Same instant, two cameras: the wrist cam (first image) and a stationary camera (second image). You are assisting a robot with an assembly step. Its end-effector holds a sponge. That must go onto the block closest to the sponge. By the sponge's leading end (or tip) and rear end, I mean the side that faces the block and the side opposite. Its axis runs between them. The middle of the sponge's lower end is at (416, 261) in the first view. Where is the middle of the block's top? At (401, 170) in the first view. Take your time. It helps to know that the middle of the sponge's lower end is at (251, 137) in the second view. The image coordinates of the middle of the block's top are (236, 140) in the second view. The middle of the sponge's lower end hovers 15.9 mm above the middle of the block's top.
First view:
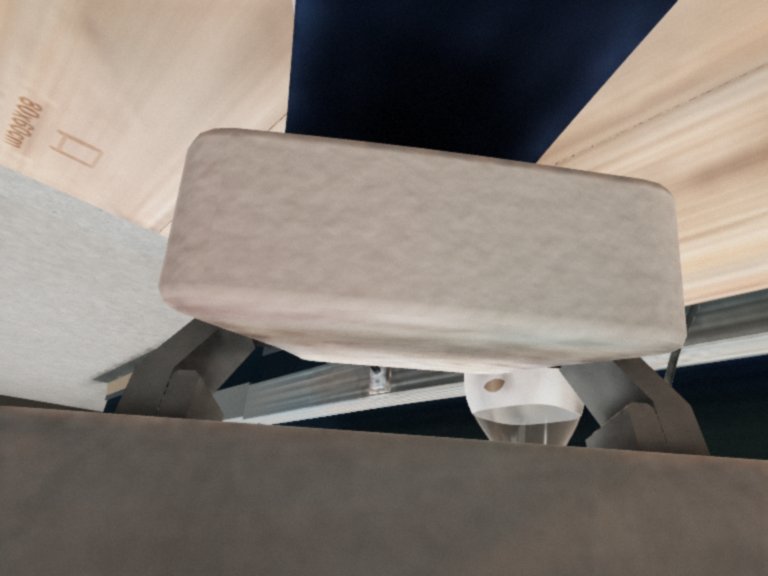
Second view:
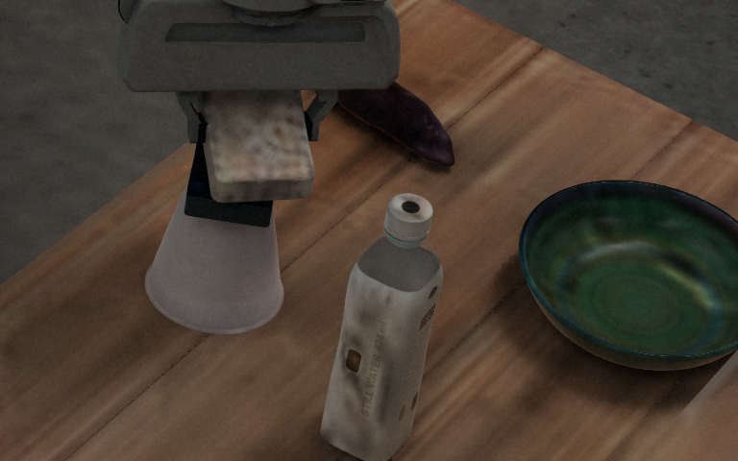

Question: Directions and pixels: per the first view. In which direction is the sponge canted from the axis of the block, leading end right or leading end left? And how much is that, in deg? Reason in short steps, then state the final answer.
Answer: Leading end at (416, 261)
20 mm back along its center line: (412, 336)
If it were straight, that would be at (415, 331)
The difference has a component of 2.7 px left
At about 3.99 px/mm, that's 2.7 / 3.99 = 0.7 mm
Its rear end leans asin(0.7 / 20) = 2° that way, so its leading end points right
Final answer: right, 2 degrees

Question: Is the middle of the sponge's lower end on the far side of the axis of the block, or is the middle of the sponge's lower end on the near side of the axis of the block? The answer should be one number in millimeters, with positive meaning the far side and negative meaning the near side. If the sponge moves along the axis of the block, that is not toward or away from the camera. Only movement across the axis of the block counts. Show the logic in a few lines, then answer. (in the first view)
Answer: The first view: leading end at (416, 261), block at (401, 170)
The second view: leading end at (251, 137), block at (236, 140)
Let g be the gap along the axis, d the offset away from the first view's camera, and s the offset to the right in the first view
s ≈ 4.7 mm
In the first view it looks 23.4 mm out along the axis: 0.74 g + 0.68 d - 0.02 s = 23.4
In the second view it looks 3.5 mm out along the axis: 0.79 g - 0.58 d + 0.19 s = 3.5
Solving: g = 15.9 mm, d = 17.2 mm
Final answer: +17.2

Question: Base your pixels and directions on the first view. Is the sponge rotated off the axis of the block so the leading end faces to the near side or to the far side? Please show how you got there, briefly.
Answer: If it were straight, the sponge would be seen about 59° from end-on
It's seen about 73° from end-on
Its rear end leans 73 - 59 = 14° to the far side, so its leading end points to the near side
Final answer: near side

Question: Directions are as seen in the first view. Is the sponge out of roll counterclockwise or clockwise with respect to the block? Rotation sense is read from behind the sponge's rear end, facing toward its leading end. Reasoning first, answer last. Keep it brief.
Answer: Across its leading end, its midline runs from (277, 251) to (557, 271)
Matched to the block, that would run from (273, 239) to (540, 280)
So it's rolled about 14° counterclockwise
Final answer: counterclockwise

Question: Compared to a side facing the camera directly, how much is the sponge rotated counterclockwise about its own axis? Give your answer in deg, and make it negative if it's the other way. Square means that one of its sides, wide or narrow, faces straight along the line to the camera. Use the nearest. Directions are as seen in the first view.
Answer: -3

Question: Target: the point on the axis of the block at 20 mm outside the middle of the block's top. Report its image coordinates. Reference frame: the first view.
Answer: (398, 237)

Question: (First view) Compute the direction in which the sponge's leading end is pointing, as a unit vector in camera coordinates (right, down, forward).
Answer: [0.08, -0.97, 0.23]

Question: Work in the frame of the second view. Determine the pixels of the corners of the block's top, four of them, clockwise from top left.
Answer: (201, 83), (284, 95), (273, 199), (187, 187)

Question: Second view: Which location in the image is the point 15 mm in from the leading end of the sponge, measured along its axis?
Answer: (253, 125)

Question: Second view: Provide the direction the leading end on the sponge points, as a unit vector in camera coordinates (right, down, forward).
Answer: [-0.17, 0.59, 0.79]

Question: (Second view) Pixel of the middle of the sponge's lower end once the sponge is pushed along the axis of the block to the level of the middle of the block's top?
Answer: (248, 154)

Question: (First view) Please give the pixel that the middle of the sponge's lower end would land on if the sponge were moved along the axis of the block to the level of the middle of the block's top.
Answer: (417, 213)

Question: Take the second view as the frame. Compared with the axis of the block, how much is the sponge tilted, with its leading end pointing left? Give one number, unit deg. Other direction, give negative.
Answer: +3

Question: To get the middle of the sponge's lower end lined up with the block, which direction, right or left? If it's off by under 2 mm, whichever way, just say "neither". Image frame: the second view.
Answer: left
